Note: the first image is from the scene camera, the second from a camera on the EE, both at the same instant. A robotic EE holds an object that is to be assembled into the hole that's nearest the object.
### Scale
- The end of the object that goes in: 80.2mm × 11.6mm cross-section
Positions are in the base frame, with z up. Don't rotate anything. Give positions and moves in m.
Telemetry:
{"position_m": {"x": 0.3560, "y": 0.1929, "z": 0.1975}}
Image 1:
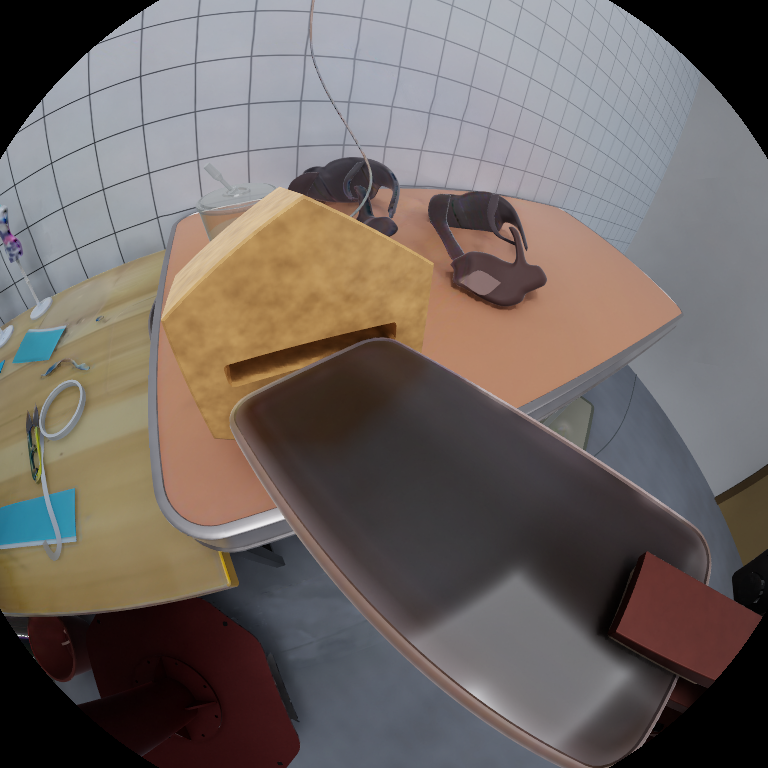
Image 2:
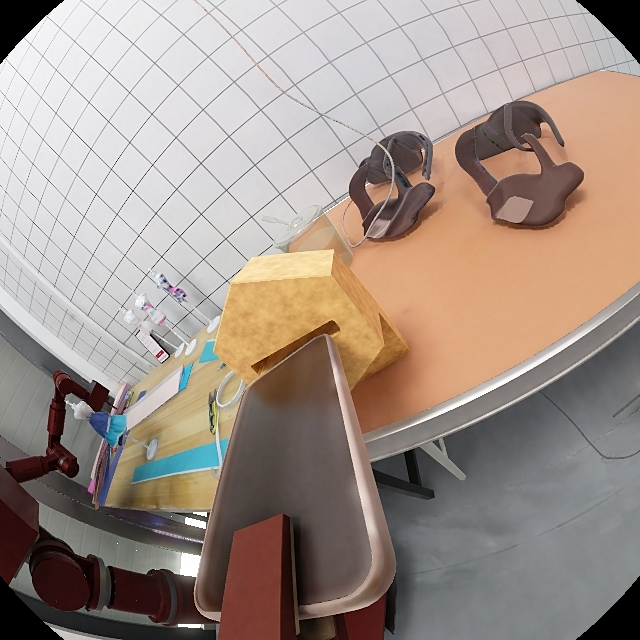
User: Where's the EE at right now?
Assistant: {"x": 0.3560, "y": 0.1929, "z": 0.1975}
